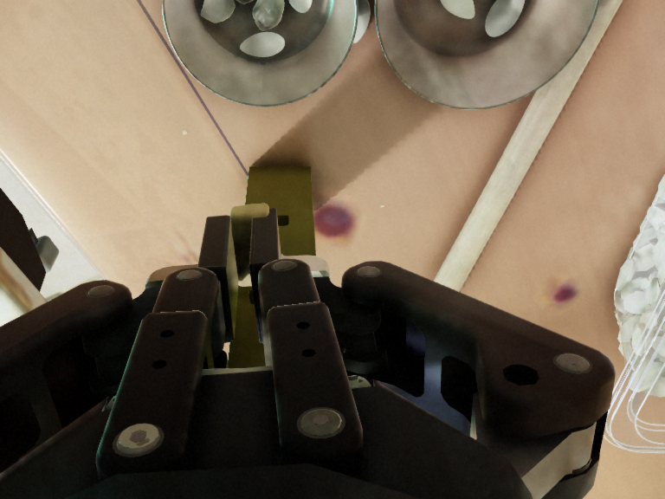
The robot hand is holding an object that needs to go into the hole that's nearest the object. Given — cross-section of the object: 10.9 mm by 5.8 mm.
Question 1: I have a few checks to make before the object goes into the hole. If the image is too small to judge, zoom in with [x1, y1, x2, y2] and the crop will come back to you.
[180, 170, 350, 340]
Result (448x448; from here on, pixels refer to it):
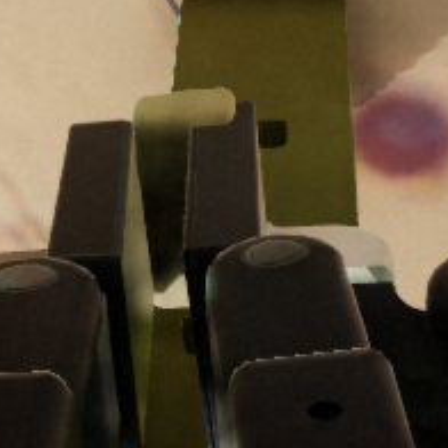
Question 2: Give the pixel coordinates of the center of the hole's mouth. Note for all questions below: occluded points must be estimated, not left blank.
(233, 336)
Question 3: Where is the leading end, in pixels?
(195, 301)
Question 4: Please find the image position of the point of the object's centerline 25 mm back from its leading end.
(181, 115)
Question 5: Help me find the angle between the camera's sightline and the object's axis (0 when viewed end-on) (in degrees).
51 degrees
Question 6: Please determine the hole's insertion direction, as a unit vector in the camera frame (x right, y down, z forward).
[-0.02, 0.82, 0.57]
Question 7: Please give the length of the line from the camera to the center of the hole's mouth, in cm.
20.2 cm
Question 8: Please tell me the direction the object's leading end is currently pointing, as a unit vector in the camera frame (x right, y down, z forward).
[-0.01, 0.81, 0.59]
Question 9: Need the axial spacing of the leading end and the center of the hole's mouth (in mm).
5.3 mm
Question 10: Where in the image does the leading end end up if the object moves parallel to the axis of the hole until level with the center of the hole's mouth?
(197, 338)
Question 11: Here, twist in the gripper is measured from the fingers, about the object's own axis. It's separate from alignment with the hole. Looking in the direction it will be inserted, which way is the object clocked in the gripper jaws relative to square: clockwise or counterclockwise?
Clockwise
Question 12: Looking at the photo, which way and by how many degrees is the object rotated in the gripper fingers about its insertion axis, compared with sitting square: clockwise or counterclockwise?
clockwise, 8°
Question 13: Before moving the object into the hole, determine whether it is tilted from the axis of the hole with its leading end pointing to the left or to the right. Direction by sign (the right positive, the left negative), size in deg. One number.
1
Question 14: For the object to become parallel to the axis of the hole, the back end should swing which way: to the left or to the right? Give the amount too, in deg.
right, 1 degree
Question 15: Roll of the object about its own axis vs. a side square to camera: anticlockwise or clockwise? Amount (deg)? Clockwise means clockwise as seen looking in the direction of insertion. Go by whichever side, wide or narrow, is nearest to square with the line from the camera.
clockwise, 10 degrees
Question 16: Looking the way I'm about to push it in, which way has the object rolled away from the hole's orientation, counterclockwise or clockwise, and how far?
Clockwise, 5°.
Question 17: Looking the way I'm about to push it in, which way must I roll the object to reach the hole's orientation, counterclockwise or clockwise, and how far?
Counterclockwise, 5°.
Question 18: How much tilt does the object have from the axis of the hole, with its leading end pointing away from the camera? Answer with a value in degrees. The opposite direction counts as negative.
1
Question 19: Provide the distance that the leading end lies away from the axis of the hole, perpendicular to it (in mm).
4.1 mm
